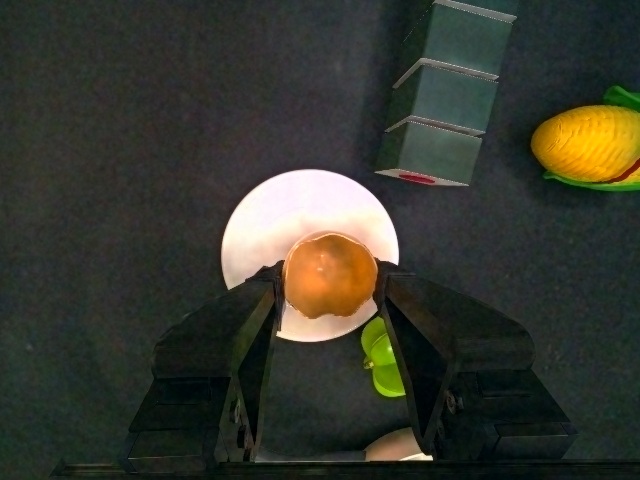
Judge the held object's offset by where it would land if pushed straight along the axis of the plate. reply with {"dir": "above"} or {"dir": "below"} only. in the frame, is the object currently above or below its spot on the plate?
{"dir": "above"}
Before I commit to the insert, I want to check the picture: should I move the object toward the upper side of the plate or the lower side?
Move it toward the lower side in the picture.
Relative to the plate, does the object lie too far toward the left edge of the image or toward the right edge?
It lies too far toward the right edge.
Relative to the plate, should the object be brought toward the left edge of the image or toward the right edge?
It should be brought toward the left edge.
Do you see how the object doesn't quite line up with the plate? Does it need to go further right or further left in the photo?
It needs to go further left.
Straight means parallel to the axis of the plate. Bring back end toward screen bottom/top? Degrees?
Toward screen top, 10.8°
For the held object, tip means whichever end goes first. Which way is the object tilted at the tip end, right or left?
Left
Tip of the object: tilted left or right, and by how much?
Left by 4.3°
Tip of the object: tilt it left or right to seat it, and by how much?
Right by 4.3°
